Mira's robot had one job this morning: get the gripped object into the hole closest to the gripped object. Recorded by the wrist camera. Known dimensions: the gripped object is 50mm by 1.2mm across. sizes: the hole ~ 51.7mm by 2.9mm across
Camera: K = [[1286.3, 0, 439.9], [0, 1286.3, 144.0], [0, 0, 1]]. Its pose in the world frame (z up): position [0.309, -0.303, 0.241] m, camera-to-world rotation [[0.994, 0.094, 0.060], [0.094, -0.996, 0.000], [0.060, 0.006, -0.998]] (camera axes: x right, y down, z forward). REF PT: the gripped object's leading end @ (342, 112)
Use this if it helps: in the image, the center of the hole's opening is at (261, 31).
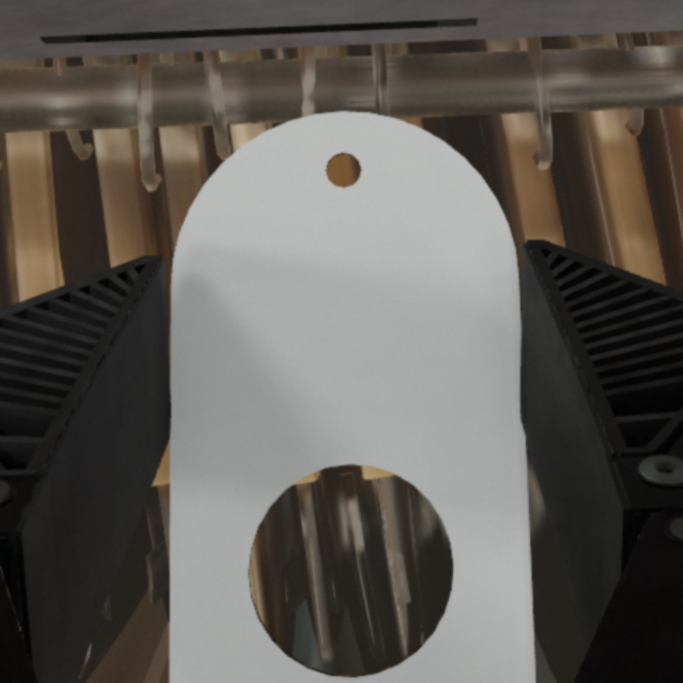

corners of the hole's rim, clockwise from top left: (81, 35), (437, 20), (436, 26), (85, 41)
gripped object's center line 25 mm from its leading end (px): (345, 282)
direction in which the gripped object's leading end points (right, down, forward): [-0.03, -0.99, 0.17]
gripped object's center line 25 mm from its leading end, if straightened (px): (349, 281)

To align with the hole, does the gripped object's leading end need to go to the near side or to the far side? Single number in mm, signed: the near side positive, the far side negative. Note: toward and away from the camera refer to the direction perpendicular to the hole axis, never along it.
+2

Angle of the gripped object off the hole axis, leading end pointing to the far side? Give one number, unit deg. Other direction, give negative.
-3

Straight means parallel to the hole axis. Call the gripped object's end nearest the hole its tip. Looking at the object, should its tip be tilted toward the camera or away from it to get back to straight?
away

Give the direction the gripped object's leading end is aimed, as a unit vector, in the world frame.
[-0.11, 0.98, -0.17]

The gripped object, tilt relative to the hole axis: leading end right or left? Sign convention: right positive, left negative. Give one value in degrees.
+1

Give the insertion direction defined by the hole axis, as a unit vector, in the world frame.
[-0.14, 0.97, -0.22]

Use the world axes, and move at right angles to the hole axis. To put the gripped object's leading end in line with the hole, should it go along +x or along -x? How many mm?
11 mm -x

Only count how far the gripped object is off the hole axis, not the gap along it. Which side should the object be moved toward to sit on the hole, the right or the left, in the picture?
left

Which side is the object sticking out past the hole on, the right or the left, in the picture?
right
